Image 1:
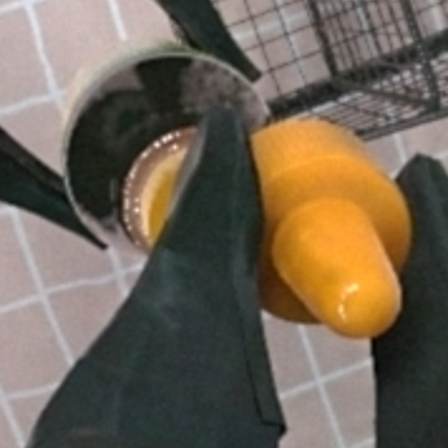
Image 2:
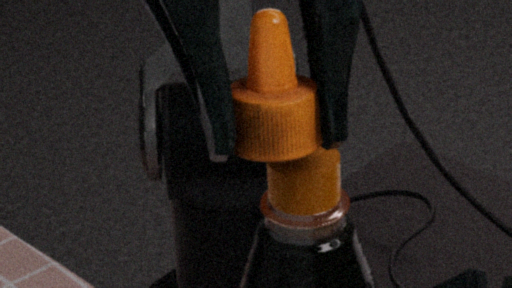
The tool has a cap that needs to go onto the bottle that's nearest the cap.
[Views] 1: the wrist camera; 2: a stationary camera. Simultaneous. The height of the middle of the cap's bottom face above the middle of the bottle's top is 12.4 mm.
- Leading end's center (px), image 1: (298, 204)
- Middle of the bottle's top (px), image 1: (215, 224)
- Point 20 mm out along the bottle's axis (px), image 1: (234, 251)
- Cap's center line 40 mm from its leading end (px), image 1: (354, 296)
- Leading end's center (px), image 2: (275, 143)
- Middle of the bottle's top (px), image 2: (303, 157)
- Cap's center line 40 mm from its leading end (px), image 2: (269, 27)
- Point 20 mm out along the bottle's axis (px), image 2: (301, 106)
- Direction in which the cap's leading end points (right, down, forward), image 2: [0.05, 0.92, 0.40]
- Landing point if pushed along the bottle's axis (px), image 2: (276, 174)
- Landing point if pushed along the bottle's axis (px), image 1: (282, 191)

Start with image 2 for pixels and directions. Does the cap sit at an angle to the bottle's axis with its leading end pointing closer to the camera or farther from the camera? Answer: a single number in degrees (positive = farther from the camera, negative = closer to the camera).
-7

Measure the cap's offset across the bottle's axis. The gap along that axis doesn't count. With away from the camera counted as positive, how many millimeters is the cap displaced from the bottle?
-11 mm

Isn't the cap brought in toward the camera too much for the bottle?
Yes

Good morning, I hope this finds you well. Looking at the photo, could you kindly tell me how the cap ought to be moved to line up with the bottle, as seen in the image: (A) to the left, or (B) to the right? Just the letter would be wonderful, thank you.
B

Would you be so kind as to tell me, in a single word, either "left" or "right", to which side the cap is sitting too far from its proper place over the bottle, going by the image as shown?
left

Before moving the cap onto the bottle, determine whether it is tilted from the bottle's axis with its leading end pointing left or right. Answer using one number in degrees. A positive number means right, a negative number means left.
1

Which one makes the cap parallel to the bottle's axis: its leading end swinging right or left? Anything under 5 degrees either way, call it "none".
none

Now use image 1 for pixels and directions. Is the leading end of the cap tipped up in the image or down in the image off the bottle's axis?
Up
